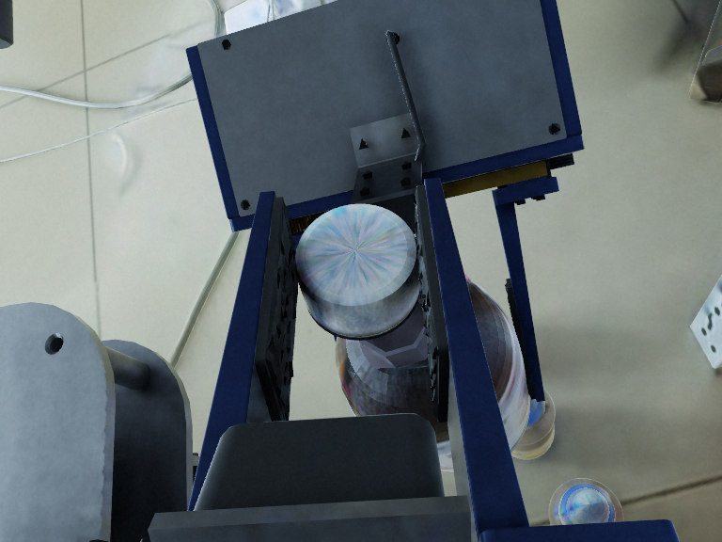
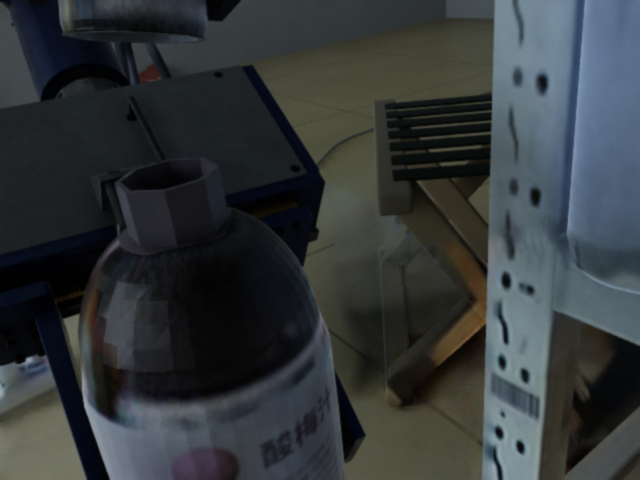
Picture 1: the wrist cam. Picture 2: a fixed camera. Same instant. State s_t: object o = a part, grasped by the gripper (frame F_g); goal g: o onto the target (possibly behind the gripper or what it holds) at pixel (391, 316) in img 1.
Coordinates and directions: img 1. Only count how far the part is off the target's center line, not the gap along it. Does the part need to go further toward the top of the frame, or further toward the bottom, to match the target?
Further toward the top
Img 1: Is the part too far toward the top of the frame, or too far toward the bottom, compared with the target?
Too far toward the bottom
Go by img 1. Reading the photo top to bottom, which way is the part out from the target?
Toward the bottom
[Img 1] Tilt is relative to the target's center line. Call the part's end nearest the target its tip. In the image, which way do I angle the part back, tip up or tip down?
Tip up
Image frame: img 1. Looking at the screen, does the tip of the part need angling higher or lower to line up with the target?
Higher
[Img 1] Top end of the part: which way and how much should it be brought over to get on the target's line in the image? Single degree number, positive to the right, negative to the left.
-11°
